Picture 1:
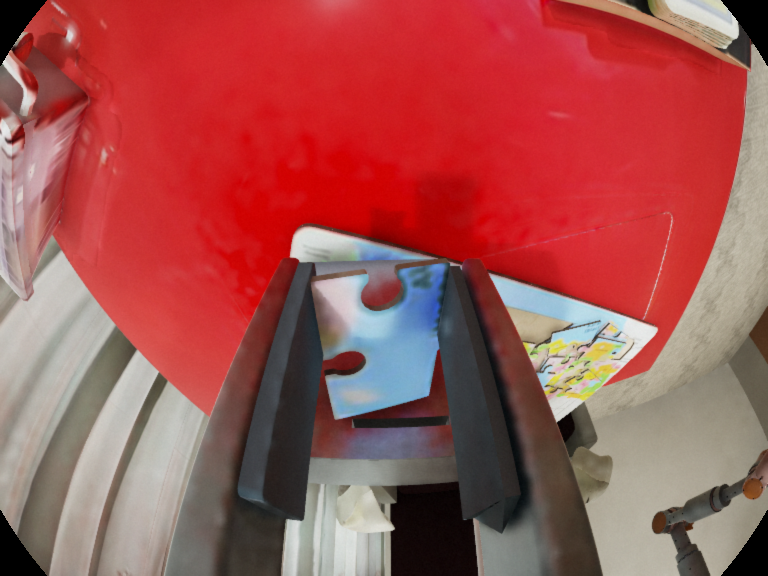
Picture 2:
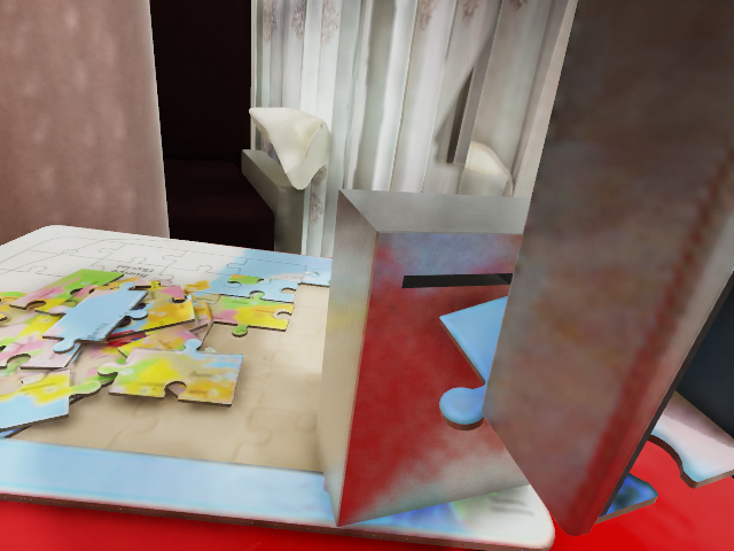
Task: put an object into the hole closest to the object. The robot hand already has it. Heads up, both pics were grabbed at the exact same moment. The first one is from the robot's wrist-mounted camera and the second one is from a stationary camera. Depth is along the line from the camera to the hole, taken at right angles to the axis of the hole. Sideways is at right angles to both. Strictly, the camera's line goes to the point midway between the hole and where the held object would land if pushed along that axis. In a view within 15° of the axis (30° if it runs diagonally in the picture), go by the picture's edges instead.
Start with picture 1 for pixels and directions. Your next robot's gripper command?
Tilt the object's back end 3° to the left and 4° toward the viewer, pivoting on its leading end. Twist it 16° clockwise, as seen from its back end. Move the object 6 mm to the right and 2 mm toward the viewer. Then guide it straight in.
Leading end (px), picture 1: [381, 407]
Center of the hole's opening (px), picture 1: [400, 422]
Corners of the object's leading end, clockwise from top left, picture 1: [333, 414], [424, 394], [426, 398], [334, 419]
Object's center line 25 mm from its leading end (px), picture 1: [382, 355]
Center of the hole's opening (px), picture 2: [460, 280]
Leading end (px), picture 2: [494, 300]
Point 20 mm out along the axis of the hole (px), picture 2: [506, 323]
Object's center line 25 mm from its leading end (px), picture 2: [559, 371]
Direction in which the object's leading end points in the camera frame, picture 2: [-0.23, -0.49, 0.84]
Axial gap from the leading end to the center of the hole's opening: 7 mm
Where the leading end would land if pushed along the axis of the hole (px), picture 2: [478, 286]
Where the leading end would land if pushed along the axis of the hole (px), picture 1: [381, 417]
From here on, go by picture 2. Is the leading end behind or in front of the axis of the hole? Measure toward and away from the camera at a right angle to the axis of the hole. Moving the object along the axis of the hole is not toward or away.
Behind
